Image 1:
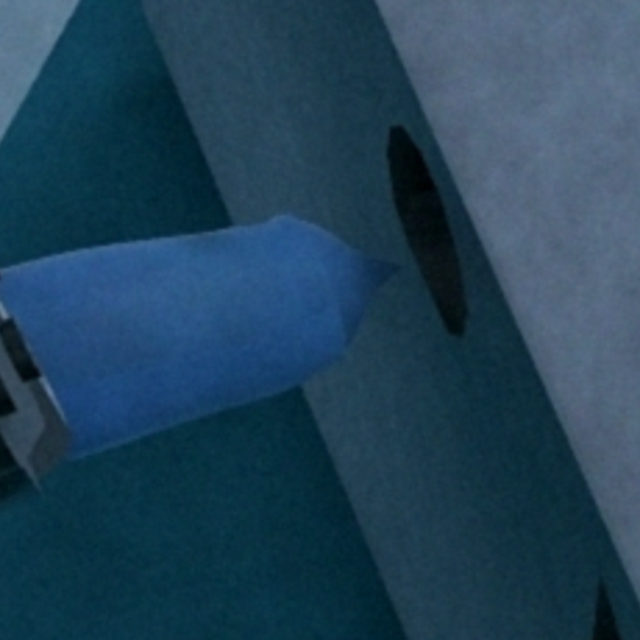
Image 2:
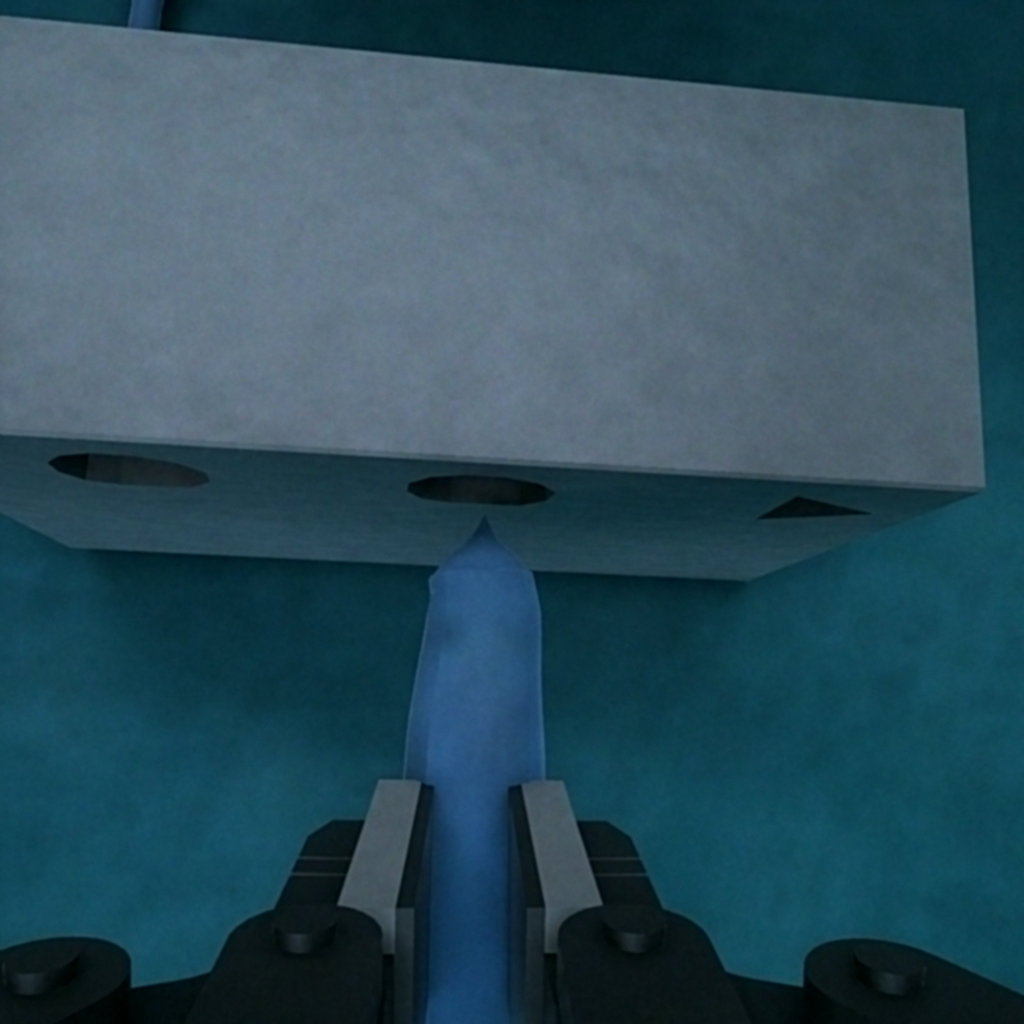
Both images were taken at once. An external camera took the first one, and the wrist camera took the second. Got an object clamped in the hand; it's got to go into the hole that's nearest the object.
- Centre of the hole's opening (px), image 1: (427, 232)
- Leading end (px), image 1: (404, 265)
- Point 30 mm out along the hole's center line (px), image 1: (91, 335)
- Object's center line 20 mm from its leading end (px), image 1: (181, 325)
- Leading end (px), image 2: (484, 513)
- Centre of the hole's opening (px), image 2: (480, 492)
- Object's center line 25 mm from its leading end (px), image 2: (476, 707)
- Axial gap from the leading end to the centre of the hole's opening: 2.2 mm
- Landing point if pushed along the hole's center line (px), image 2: (485, 496)
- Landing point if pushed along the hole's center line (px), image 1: (429, 257)

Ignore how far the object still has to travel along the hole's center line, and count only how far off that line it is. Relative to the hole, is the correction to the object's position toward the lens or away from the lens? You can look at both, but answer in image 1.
Toward the lens

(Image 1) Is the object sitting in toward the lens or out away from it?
out

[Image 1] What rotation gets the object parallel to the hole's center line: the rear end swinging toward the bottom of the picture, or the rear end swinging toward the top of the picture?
Down

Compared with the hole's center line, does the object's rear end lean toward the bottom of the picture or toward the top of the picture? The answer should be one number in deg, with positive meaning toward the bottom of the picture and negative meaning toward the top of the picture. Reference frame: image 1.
-2

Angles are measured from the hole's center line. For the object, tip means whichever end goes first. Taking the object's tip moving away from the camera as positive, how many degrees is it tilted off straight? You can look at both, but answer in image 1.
2°

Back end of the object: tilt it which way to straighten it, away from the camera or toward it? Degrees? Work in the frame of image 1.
Away from the camera, 2°
